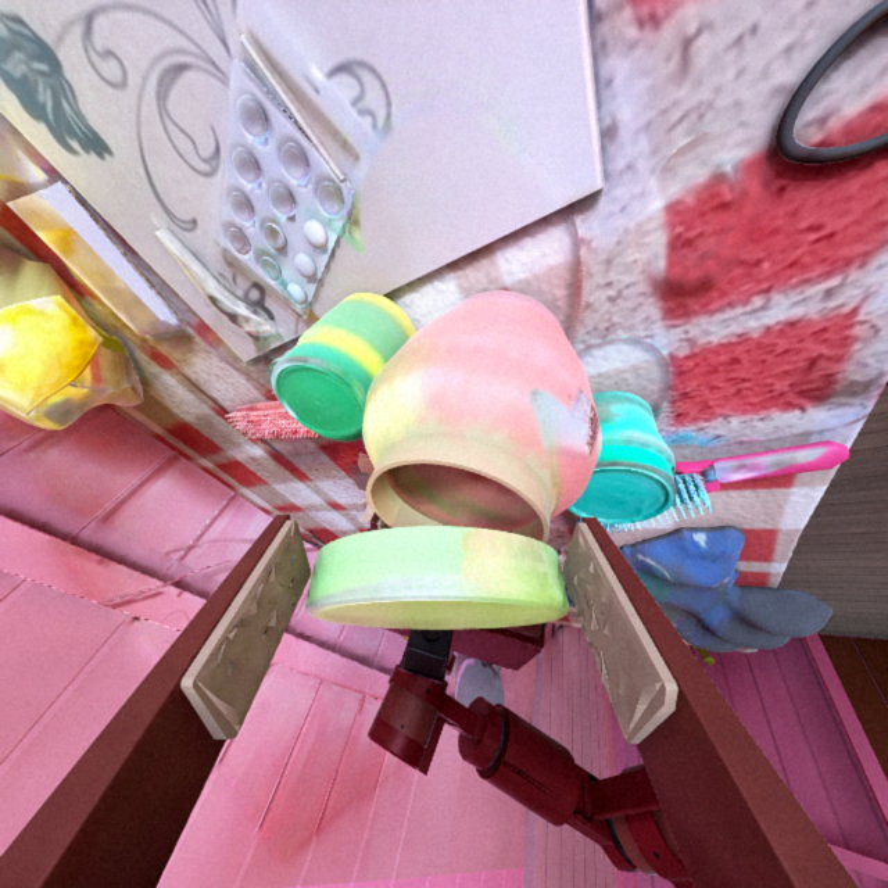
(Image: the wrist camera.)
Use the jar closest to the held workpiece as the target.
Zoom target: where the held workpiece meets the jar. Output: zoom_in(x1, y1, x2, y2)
zoom_in(290, 250, 690, 650)
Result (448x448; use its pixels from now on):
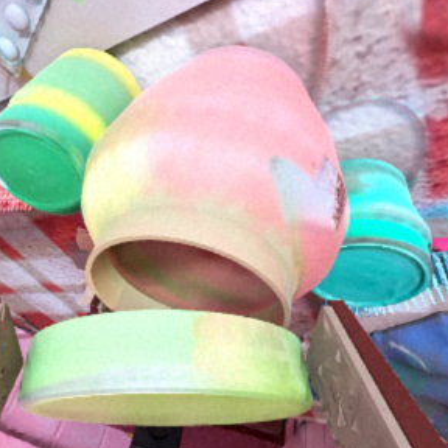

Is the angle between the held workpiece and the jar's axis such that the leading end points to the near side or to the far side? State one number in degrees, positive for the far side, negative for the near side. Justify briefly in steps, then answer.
If it were straight, the held workpiece would be seen about 71° from end-on
It's seen about 77° from end-on
Its rear end leans 77 - 71 = 6° to the far side, so its leading end points to the near side
=> -6

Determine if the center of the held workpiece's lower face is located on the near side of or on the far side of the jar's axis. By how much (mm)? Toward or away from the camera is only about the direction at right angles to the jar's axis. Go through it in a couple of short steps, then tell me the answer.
Leading end at (166, 356), jar at (182, 303)
Gap along the axis ≈ 22.7 mm
Pushed straight on, it lands at (183, 295)
Its miss has a component of 7.2 px to the near side
Scale that way ≈ 1.27 px/mm
Offset = 7.2 / 1.27 = 5.7 mm
=> Near side, 5.7 mm

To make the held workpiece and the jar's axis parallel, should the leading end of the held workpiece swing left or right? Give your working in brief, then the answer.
Leading end at (166, 356)
10 mm back along its center line: (165, 390)
If it were straight, that would be at (157, 388)
The difference has a component of 8.8 px right
At about 3.28 px/mm, that's 8.8 / 3.28 = 2.7 mm
Its rear end leans asin(2.7 / 10) = 16° that way, so its leading end points left
=> Right

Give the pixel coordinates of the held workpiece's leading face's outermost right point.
(292, 359)

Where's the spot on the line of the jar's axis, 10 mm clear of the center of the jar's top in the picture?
(175, 327)

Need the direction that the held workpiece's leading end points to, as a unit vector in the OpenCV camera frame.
[0.00, -0.81, 0.58]

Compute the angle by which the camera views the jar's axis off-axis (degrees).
63 degrees

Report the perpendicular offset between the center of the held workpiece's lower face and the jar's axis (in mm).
5.7 mm
